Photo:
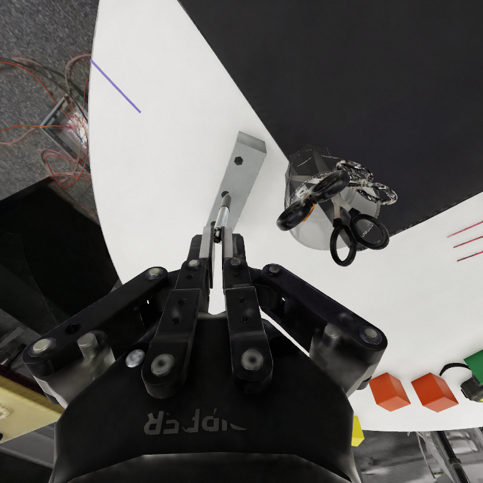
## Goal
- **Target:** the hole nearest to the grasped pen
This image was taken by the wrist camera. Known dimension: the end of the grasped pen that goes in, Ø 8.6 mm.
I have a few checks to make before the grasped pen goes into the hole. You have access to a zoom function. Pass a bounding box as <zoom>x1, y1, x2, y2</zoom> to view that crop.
<zoom>170, 150, 270, 250</zoom>
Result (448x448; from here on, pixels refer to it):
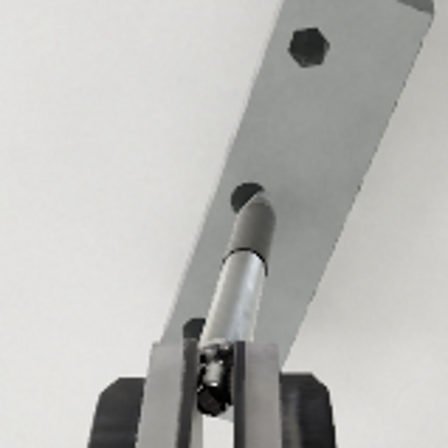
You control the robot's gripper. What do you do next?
Tilt the grasped pen's back end 11.0 degrees to the far side, pivoting on its leading end. Move the grasped pen 2.7 mm left and 4.3 mm to the far side. Then slide it straight in.
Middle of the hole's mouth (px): (250, 201)
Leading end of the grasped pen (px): (263, 194)
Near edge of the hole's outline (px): (254, 183)
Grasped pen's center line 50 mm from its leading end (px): (250, 246)
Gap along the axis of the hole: 3.9 mm
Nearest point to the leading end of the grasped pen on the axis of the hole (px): (249, 207)
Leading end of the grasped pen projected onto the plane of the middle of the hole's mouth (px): (264, 188)
